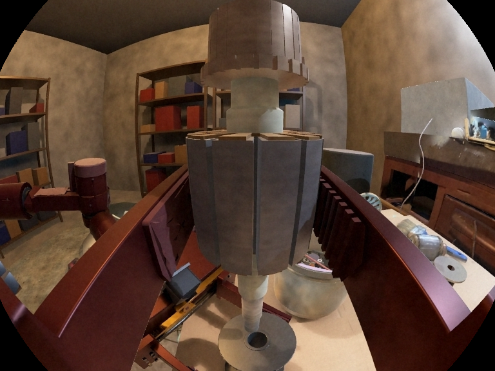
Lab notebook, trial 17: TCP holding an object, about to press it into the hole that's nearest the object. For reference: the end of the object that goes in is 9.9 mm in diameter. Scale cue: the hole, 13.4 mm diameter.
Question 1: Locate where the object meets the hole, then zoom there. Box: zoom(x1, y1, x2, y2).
zoom(210, 271, 310, 371)
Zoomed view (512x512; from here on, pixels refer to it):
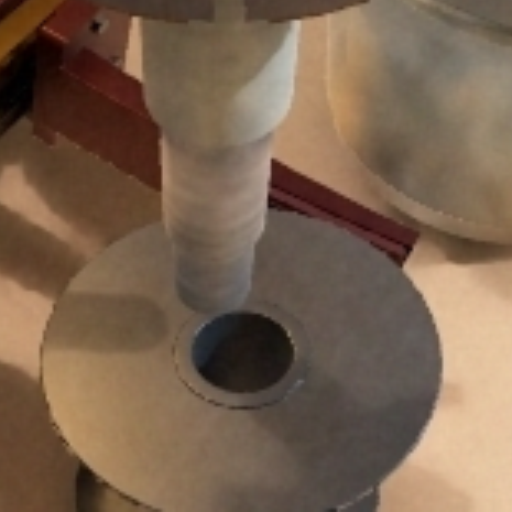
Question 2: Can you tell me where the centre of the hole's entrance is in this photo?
[242, 351]
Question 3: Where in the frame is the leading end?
[212, 286]
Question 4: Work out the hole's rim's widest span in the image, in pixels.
101 px
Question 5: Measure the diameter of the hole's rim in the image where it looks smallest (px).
80 px
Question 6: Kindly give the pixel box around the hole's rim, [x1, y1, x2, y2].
[192, 312, 293, 392]
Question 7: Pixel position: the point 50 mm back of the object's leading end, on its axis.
[218, 59]
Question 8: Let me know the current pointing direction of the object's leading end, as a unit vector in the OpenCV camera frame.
[0.00, 0.94, 0.33]
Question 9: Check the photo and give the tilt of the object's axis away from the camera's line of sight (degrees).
27 degrees
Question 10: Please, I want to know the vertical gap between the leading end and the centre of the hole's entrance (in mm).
10.8 mm
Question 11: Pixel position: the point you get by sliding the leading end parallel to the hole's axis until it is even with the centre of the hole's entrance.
[211, 323]
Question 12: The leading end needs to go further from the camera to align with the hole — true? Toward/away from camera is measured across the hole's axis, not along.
No
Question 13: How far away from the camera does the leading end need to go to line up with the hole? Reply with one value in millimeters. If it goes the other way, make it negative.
-4.7
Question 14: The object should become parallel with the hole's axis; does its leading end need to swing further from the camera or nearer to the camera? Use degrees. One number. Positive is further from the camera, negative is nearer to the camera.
-4
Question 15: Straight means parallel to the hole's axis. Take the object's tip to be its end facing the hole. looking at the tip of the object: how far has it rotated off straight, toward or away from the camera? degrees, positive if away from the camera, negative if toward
+4°
